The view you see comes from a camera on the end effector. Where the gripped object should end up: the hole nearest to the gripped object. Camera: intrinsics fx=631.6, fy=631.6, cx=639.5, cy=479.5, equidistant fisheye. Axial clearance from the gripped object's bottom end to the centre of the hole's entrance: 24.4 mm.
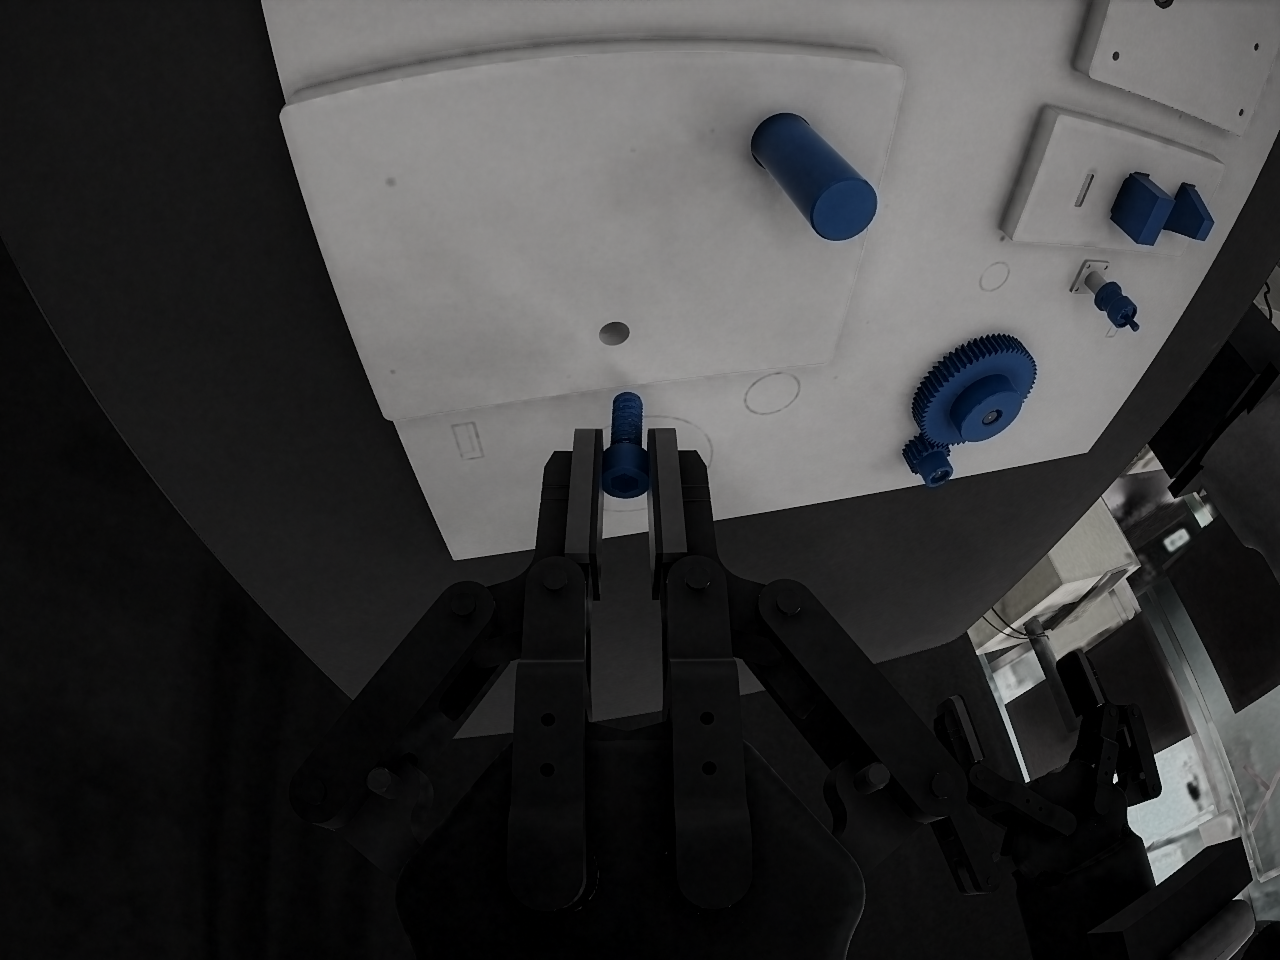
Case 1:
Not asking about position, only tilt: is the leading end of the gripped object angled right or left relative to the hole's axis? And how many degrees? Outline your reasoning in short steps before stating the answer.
Leading end at (627, 402)
20 mm back along its center line: (625, 458)
If it were straight, that would be at (642, 458)
The difference has a component of 15.7 px left
At about 3.96 px/mm, that's 15.7 / 3.96 = 4.0 mm
Its rear end leans asin(4.0 / 20) = 12° that way, so its leading end points right
Final answer: Right, 12°

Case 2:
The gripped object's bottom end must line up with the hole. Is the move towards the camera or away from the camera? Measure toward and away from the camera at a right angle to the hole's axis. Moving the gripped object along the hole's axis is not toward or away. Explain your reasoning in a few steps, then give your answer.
Leading end at (627, 402), hole at (614, 334)
Gap along the axis ≈ 24.4 mm
Pushed straight in, it lands at (613, 345)
Its miss has a component of 10.3 px away from the camera
Scale that way ≈ 2.52 px/mm
Offset = 10.3 / 2.52 = 4.1 mm
Final answer: Towards

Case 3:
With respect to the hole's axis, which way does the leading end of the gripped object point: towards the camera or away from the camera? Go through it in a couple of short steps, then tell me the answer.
Leading end at (627, 402)
20 mm back along its center line: (625, 458)
If it were straight, that would be at (642, 458)
The difference has a component of 3.1 px towards the camera
At about 2.44 px/mm, that's 3.1 / 2.44 = 1.3 mm
Its rear end leans asin(1.3 / 20) = 4° that way, so its leading end points away from the camera
Final answer: Away

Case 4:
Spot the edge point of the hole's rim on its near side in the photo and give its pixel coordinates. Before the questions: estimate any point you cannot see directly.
(611, 322)

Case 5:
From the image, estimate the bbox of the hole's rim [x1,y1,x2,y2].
[599, 322, 629, 345]

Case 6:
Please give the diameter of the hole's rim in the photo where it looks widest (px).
31 px

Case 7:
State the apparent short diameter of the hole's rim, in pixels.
23 px

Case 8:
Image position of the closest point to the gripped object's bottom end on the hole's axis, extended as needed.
(629, 391)
